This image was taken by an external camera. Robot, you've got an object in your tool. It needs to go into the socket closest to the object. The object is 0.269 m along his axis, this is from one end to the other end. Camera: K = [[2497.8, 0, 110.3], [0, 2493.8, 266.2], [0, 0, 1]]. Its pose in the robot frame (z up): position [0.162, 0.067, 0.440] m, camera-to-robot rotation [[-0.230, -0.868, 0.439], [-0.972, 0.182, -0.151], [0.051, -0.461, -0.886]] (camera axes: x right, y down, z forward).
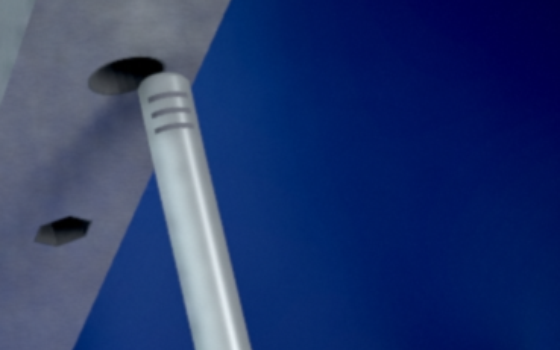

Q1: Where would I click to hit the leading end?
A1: [162, 80]
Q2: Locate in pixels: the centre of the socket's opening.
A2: [127, 75]
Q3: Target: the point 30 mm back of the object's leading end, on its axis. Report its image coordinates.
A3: [207, 259]
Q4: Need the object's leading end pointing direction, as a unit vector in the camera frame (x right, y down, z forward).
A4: [-0.22, -0.91, 0.36]
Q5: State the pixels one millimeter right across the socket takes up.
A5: 6.6
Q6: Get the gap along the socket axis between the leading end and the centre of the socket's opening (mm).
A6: 3.0 mm
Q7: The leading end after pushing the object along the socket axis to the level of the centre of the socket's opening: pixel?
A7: [157, 63]
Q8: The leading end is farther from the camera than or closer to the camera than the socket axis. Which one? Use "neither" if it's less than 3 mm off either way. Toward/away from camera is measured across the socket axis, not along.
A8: neither
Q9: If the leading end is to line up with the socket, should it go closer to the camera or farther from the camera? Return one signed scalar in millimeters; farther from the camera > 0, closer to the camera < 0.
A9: 0.8
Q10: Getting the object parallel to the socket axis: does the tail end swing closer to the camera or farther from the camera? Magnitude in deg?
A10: closer, 5 degrees
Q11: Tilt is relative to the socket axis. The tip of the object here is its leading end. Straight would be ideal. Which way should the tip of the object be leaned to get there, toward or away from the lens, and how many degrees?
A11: Away from the lens, 5°
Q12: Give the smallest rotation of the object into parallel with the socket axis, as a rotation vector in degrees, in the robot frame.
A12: [0, 5, 0]
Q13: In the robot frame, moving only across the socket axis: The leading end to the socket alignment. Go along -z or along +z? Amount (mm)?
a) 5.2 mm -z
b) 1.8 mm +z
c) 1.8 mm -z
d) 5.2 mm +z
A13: c
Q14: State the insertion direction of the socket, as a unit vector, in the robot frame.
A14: [1.00, 0.00, 0.00]
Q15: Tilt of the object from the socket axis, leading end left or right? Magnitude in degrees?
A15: right, 1 degree
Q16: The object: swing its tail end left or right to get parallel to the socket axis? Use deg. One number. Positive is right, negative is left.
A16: 1
